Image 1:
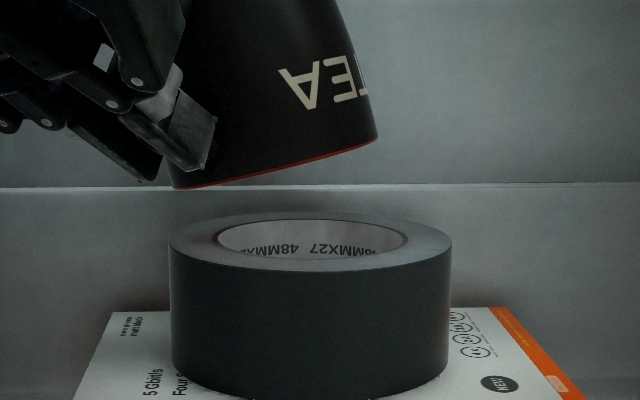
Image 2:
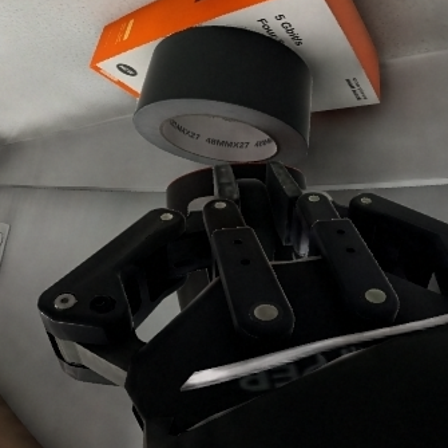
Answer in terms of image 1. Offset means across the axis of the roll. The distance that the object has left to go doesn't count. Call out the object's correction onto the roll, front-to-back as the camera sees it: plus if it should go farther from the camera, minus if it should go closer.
-8.0 mm
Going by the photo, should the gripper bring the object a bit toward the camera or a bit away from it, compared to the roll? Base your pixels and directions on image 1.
A bit toward the camera, 8.0 mm.
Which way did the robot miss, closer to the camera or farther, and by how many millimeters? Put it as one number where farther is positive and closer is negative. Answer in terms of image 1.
+8.0 mm
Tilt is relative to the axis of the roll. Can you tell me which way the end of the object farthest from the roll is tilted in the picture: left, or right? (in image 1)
Left
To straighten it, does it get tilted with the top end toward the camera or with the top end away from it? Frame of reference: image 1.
Top toward
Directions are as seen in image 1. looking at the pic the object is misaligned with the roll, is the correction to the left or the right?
to the right
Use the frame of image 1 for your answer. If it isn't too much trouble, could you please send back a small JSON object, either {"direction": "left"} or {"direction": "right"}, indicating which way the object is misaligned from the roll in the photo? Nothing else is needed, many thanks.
{"direction": "left"}
